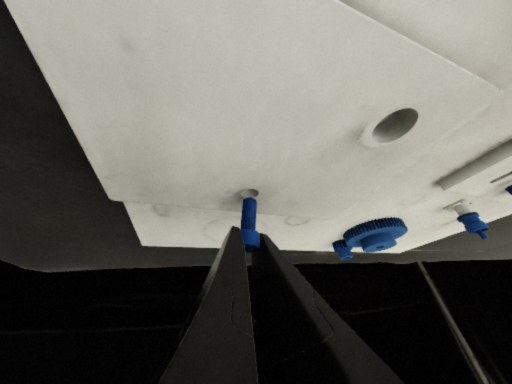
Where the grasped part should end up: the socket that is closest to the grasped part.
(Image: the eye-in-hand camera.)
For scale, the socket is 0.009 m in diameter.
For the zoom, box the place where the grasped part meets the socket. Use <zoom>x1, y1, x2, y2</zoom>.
<zoom>200, 160, 300, 260</zoom>
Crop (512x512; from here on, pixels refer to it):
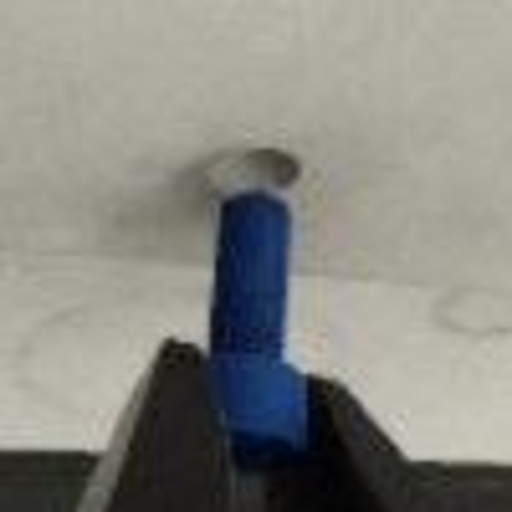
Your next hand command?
Tilt the grasped part's tail end 7° to the right, pivoting on its leading end. Move the grasped part 1.0 mm to the right and 1.7 mm nearer to the camera. Then push it straight in.
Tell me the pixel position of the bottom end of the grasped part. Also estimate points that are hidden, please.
(255, 211)
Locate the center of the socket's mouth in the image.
(261, 173)
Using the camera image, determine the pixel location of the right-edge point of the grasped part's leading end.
(291, 212)
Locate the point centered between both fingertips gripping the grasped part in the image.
(248, 380)
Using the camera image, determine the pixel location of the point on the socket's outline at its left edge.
(221, 176)
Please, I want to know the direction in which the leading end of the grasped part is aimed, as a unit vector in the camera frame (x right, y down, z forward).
[0.04, -0.81, 0.59]
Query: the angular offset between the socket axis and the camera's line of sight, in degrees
55
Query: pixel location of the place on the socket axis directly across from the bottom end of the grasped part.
(263, 202)
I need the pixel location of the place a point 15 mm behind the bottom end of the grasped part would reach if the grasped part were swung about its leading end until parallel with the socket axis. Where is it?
(264, 331)
